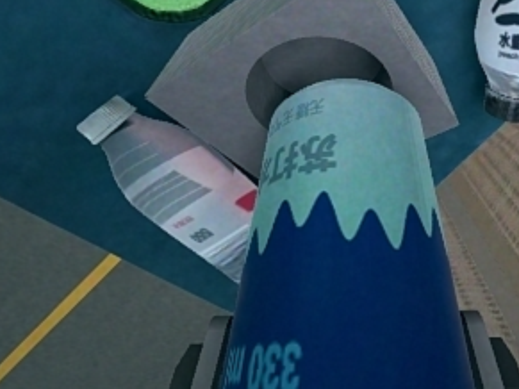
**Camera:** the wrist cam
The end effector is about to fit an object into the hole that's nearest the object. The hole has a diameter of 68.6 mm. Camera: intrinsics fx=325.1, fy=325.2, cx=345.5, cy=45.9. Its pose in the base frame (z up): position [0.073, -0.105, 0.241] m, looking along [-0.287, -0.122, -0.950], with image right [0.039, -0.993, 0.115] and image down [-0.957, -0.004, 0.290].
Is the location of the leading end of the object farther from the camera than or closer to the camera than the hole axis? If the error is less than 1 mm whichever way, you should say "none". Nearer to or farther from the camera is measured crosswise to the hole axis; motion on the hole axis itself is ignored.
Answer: Farther
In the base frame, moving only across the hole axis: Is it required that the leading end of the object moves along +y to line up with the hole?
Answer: Yes
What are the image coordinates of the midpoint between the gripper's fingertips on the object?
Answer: (346, 327)
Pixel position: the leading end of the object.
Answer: (345, 115)
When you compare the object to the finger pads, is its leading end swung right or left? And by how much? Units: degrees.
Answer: 0 deg
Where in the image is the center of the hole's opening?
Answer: (320, 98)
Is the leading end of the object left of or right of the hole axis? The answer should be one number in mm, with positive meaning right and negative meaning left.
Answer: 12.0
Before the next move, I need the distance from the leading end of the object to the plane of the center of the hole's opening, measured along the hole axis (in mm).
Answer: 6.1 mm
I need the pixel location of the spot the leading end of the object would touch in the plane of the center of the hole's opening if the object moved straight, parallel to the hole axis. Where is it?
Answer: (345, 106)
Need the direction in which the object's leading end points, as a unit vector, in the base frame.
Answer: [0.45, -0.08, -0.89]
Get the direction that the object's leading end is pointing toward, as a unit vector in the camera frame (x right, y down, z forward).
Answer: [-0.01, -0.68, 0.73]
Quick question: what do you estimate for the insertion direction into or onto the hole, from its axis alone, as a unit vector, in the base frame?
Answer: [0.30, -0.08, -0.95]
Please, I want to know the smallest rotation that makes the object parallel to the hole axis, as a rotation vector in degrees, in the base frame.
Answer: [0, 9, -1]
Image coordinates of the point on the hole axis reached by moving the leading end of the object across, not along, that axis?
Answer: (319, 107)
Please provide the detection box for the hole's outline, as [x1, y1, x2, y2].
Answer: [245, 37, 393, 146]
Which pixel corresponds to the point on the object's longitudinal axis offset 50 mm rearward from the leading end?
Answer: (346, 235)
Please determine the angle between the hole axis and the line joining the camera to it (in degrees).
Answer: 43 deg
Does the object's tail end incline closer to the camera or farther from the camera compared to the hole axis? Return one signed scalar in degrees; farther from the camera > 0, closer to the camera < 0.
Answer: 9
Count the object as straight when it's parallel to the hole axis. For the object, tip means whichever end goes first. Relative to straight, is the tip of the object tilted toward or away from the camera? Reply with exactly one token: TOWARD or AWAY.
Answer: TOWARD
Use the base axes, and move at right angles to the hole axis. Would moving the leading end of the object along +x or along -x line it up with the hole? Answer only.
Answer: +x
